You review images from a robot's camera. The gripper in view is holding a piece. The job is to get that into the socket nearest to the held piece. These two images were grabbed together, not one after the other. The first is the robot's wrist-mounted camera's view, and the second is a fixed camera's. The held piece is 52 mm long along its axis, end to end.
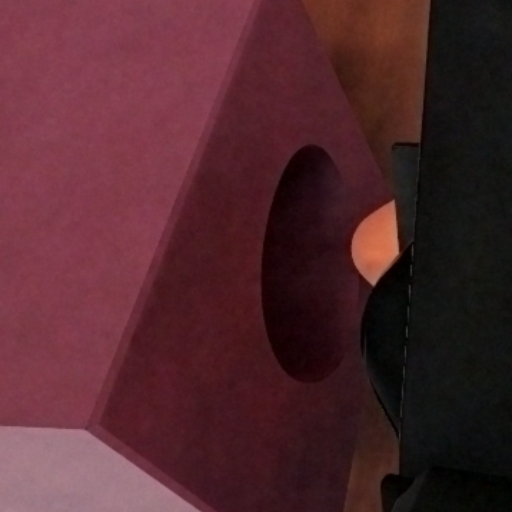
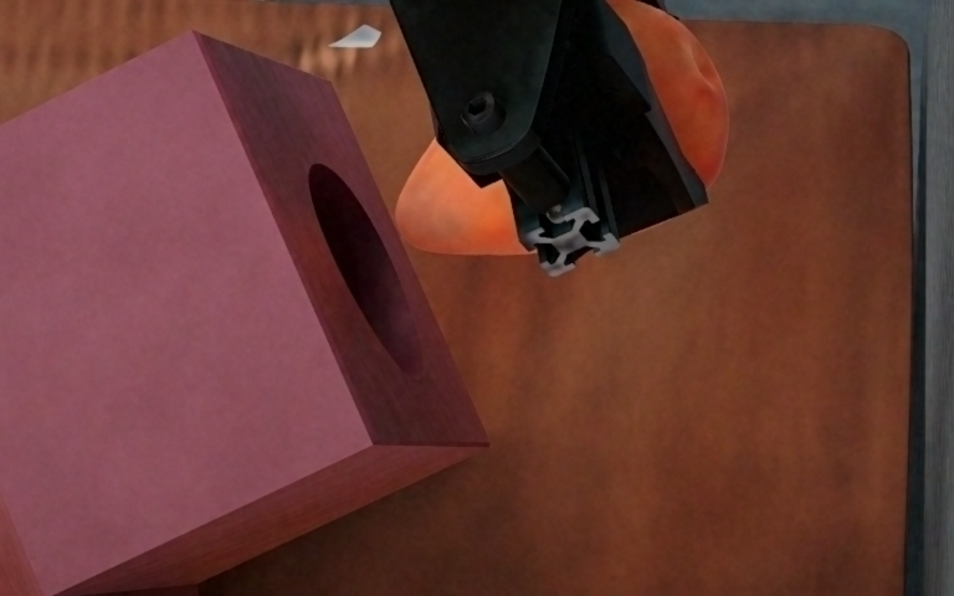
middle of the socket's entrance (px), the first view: [317, 266]
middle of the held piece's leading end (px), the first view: [355, 245]
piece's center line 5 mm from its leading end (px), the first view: [386, 247]
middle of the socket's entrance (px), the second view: [366, 267]
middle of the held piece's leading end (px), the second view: [401, 230]
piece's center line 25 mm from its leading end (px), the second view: [544, 153]
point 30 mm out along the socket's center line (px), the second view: [546, 181]
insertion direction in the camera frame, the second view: [-0.89, 0.42, 0.19]
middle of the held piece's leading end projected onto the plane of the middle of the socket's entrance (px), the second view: [361, 250]
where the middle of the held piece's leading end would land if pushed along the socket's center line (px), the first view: [312, 246]

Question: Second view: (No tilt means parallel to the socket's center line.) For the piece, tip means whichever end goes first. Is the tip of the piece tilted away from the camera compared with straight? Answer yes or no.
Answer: yes

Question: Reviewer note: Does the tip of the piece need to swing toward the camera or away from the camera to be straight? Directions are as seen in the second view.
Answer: The tip needs to swing 7° toward the camera.

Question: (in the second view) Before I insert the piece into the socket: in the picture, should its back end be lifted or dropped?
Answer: Dropped

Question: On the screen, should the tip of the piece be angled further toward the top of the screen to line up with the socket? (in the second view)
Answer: Yes

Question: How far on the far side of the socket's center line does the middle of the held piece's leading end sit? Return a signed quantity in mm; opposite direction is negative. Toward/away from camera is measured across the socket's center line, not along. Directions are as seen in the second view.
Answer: 2

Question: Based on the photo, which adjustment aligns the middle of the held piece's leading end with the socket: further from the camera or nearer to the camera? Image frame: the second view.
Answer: nearer

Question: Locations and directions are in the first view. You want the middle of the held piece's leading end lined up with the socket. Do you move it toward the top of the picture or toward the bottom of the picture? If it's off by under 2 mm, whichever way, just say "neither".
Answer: down

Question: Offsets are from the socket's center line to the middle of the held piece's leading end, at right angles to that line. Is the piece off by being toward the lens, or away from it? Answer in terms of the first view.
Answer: Toward the lens, 2 mm.

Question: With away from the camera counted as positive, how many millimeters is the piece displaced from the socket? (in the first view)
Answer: -2 mm
